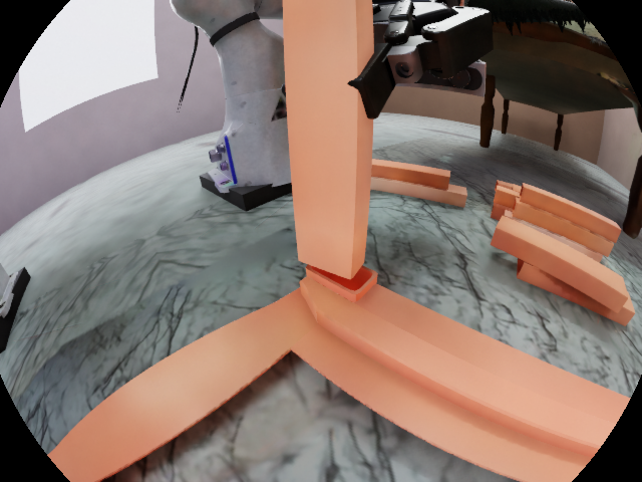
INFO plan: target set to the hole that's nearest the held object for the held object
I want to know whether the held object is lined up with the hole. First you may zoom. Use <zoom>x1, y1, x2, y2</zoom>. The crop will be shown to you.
<zoom>160, 10, 510, 360</zoom>
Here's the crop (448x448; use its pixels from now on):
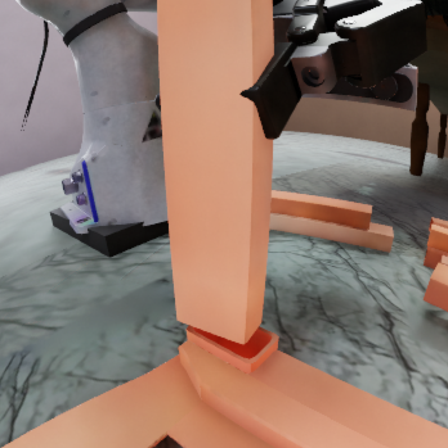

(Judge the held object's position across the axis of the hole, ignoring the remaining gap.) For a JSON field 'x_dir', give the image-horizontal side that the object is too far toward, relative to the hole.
left

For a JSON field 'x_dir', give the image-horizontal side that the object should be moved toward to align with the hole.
right

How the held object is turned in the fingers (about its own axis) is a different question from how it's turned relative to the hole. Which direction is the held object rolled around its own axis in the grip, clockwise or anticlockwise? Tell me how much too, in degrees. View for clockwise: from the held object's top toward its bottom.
7.9° anticlockwise

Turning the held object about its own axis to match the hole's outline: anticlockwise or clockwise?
clockwise

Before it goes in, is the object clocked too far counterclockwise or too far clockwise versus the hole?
counterclockwise

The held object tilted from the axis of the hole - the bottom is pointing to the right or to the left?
left
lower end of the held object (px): (219, 320)
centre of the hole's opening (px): (231, 332)
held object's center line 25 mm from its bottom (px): (219, 273)
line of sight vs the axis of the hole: 49.6°
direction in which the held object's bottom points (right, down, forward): [0.02, 0.84, 0.54]
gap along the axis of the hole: 6.9 mm
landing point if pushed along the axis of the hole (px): (219, 331)
